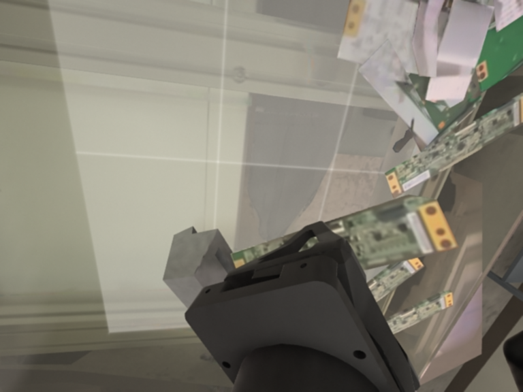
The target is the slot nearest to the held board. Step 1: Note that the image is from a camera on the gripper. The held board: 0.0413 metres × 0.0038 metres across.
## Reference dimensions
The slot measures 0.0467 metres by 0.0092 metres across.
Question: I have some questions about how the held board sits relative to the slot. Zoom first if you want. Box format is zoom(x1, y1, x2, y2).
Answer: zoom(180, 120, 410, 350)
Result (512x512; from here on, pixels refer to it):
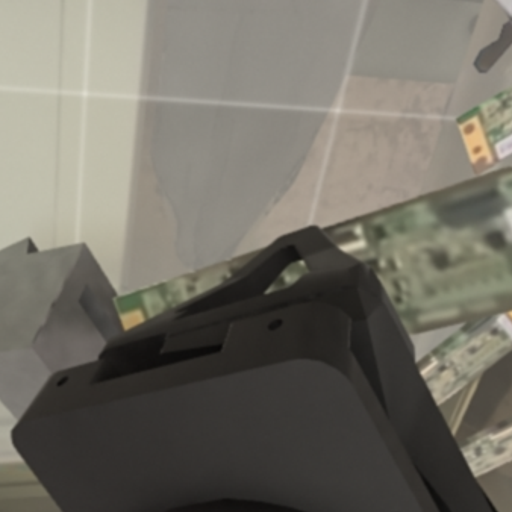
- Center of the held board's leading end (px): x=133, y=346
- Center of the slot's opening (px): x=110, y=333
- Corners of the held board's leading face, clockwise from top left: x=112, y=298, x=117, y=296, x=154, y=394, x=149, y=398
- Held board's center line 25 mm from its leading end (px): x=184, y=331
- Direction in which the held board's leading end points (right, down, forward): [-0.82, 0.37, 0.44]
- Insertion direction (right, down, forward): [-0.90, 0.22, 0.38]
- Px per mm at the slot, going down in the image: 2.6
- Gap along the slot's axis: 6 mm
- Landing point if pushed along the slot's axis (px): x=120, y=348
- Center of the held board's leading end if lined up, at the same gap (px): x=123, y=331
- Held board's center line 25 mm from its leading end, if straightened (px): x=189, y=340

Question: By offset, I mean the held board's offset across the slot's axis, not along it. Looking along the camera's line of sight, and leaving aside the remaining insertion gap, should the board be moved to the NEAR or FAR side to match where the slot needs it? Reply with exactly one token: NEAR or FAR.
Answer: NEAR

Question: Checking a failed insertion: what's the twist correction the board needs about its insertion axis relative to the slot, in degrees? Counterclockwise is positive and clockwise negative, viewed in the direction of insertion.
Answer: 32°

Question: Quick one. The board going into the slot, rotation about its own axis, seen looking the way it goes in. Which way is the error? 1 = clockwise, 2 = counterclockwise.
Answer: 1

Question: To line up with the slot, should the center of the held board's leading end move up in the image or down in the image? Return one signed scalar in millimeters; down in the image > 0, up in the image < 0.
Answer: -6

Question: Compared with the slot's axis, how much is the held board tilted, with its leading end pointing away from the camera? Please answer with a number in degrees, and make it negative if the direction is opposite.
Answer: +7

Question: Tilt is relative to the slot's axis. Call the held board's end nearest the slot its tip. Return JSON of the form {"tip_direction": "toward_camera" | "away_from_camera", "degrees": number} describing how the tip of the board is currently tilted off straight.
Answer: {"tip_direction": "away_from_camera", "degrees": 7}
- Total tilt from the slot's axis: 10 degrees
